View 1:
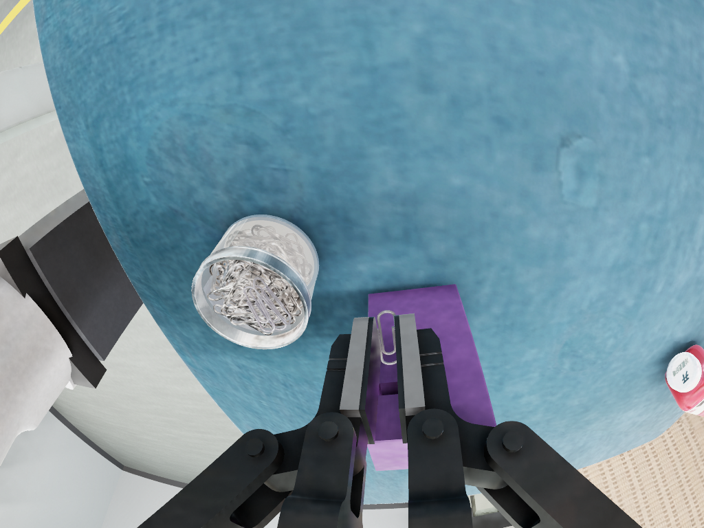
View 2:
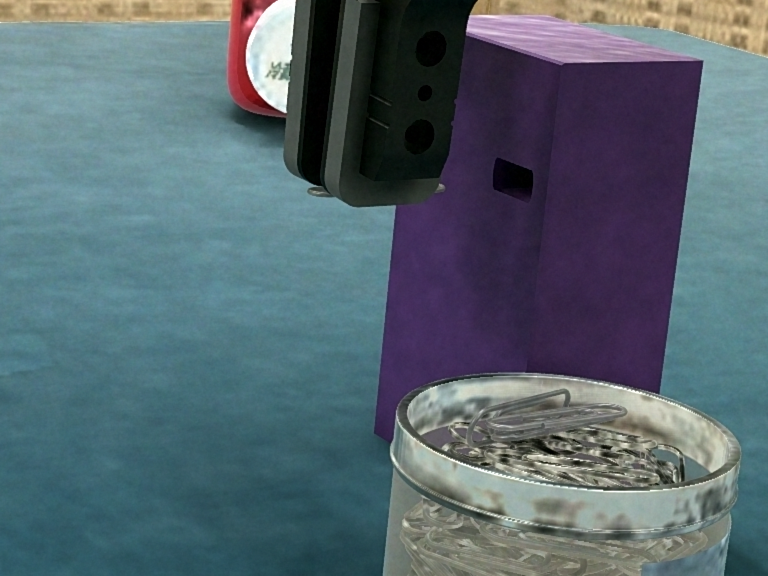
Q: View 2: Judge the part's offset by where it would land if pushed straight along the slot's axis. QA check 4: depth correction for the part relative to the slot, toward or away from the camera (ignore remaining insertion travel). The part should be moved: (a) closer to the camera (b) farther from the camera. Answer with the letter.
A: a
